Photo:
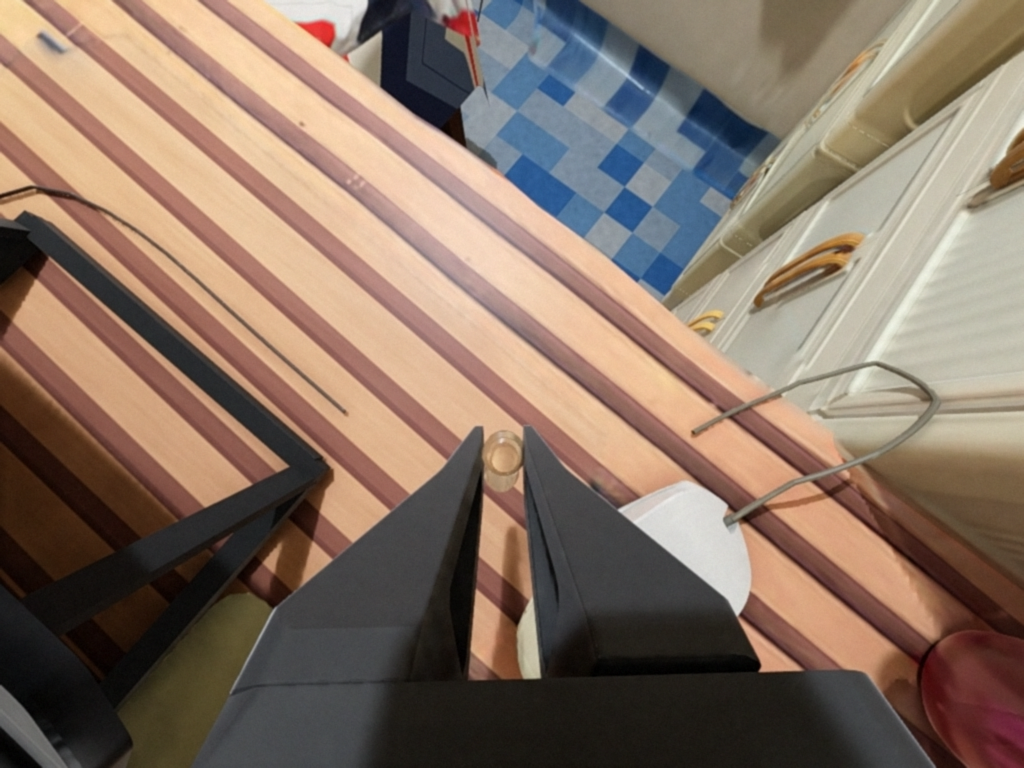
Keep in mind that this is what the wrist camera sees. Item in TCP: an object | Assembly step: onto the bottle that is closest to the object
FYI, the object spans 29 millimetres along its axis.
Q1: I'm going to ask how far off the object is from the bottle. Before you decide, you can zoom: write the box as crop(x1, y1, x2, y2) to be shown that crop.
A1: crop(430, 360, 570, 500)
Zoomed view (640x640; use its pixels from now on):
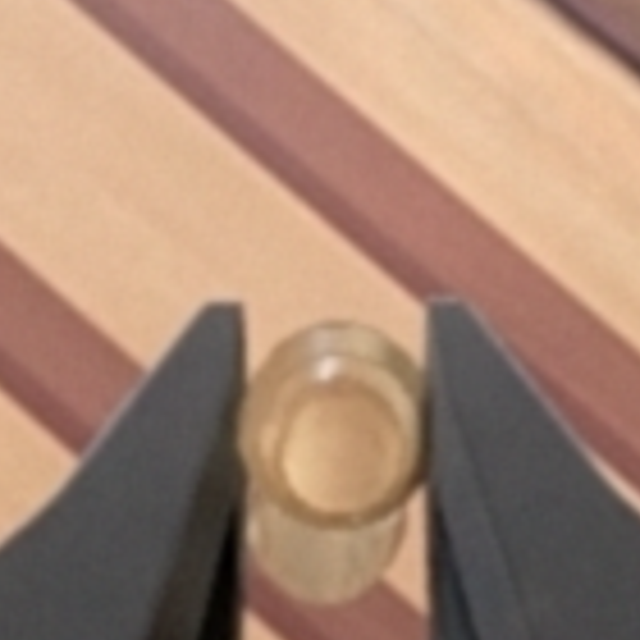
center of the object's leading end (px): [337, 410]
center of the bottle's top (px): [325, 535]
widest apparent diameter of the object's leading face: 182 px
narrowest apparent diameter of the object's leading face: 177 px
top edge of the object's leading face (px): [338, 319]
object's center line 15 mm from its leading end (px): [339, 430]
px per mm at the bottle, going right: 12.7
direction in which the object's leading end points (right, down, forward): [-0.03, 0.11, 0.99]
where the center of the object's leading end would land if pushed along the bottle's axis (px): [338, 408]
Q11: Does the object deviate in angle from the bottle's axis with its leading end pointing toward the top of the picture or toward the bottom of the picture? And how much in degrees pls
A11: 1 deg up
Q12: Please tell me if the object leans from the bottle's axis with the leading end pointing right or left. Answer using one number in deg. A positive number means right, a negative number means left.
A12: -1
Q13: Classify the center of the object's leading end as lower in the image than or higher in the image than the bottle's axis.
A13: higher
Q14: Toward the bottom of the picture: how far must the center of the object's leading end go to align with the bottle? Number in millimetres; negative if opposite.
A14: 10
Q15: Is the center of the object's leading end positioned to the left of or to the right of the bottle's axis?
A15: right
